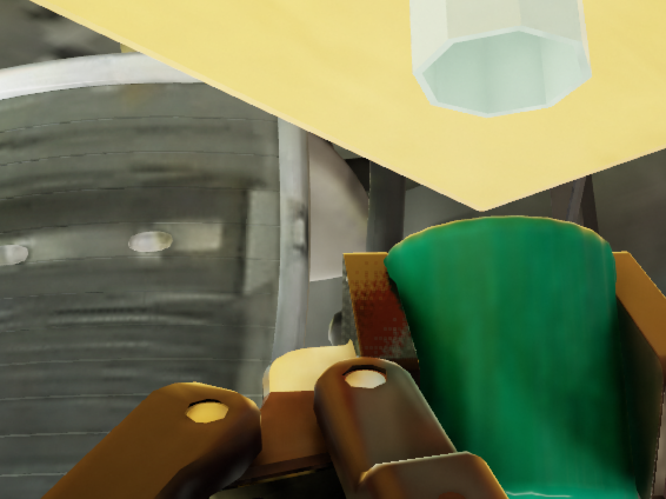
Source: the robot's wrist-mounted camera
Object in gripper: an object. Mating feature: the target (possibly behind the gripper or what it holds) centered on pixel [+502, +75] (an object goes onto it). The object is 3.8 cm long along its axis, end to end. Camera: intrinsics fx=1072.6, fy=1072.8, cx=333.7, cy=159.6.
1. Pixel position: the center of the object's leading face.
(496, 254)

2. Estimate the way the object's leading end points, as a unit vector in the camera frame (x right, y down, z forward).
[0.00, -0.90, 0.43]

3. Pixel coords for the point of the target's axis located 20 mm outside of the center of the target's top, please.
(512, 187)

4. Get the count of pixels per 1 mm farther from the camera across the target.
3.1

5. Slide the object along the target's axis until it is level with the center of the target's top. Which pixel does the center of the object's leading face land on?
(482, 84)

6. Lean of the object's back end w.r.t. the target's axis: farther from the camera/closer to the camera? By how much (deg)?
farther, 1°

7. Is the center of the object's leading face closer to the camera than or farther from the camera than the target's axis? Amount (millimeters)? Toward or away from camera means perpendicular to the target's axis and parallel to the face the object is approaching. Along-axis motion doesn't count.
farther, 2 mm

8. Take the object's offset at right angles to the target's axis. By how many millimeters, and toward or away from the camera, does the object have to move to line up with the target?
2 mm toward the camera.
